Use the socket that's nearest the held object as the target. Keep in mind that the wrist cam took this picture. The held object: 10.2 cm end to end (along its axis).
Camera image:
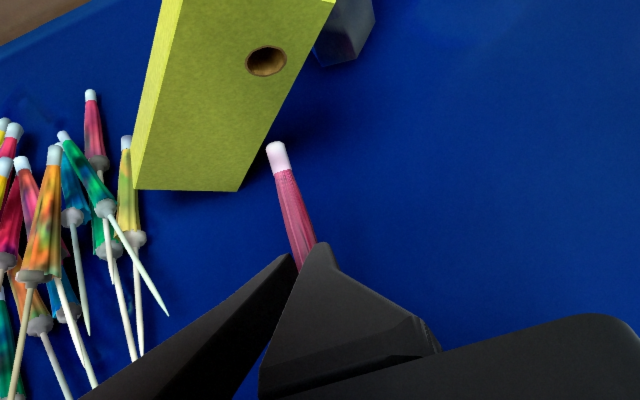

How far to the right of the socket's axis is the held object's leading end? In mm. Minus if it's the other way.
-3.1
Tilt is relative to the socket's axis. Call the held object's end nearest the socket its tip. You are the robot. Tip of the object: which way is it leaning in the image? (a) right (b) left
b
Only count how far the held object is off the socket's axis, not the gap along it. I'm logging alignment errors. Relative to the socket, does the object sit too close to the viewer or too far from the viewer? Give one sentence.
It sits too far from the viewer.
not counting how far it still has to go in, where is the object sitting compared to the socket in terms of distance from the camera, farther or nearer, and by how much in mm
farther, 4.4 mm
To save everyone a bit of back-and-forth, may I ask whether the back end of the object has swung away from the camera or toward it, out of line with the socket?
Away
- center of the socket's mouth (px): [266, 61]
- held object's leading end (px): [273, 142]
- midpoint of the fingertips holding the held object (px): [312, 268]
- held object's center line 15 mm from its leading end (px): [290, 196]
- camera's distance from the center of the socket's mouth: 15.5 cm
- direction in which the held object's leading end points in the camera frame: [-0.29, -0.95, 0.14]
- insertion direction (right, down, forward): [-0.23, -0.85, 0.47]
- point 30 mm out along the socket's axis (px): [287, 148]
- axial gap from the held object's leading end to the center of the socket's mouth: 24.2 mm
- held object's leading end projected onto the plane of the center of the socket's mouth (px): [257, 74]
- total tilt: 20.5 deg
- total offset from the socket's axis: 5.4 mm
